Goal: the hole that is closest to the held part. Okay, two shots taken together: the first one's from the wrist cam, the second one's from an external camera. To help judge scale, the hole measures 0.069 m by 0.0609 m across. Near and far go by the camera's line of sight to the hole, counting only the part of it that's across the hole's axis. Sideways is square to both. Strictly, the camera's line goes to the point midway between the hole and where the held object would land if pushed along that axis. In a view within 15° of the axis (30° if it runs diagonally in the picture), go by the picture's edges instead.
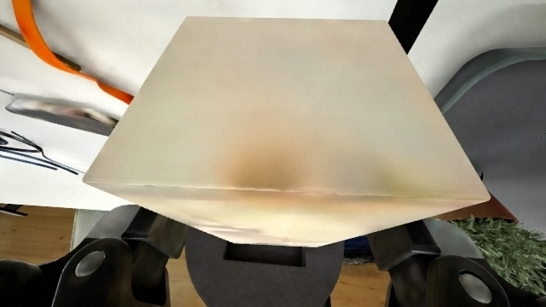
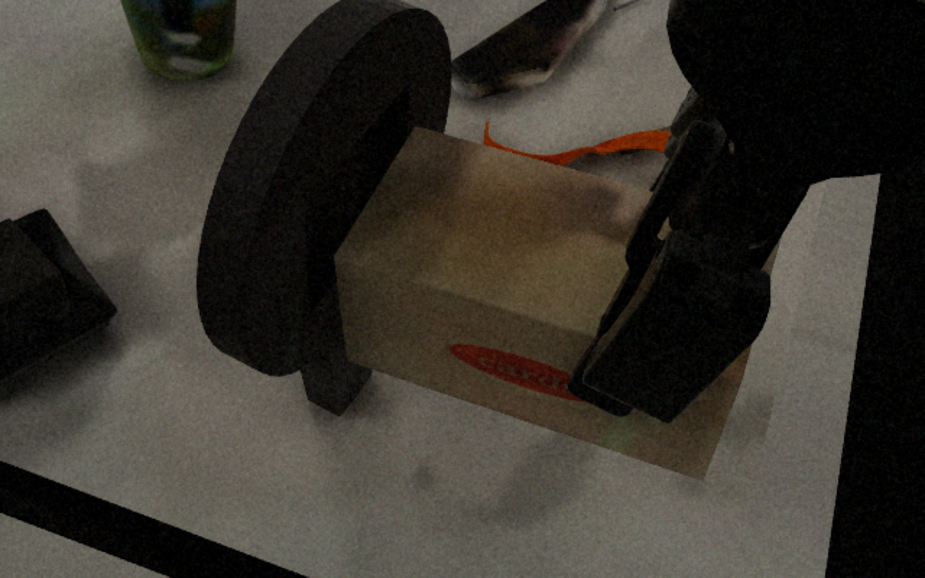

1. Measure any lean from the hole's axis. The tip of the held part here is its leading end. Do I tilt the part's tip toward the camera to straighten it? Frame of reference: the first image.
Yes.
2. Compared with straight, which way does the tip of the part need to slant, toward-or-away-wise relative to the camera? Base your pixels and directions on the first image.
Toward the camera
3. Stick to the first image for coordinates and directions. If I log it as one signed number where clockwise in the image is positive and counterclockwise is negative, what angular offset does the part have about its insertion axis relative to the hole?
-2°
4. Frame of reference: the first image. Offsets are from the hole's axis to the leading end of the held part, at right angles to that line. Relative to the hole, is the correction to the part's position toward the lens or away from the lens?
Toward the lens
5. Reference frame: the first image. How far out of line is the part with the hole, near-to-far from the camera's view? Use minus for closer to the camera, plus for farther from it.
+13 mm
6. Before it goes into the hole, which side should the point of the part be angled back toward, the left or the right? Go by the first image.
It should be angled back toward the left.
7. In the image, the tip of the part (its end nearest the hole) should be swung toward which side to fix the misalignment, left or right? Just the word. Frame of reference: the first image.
left
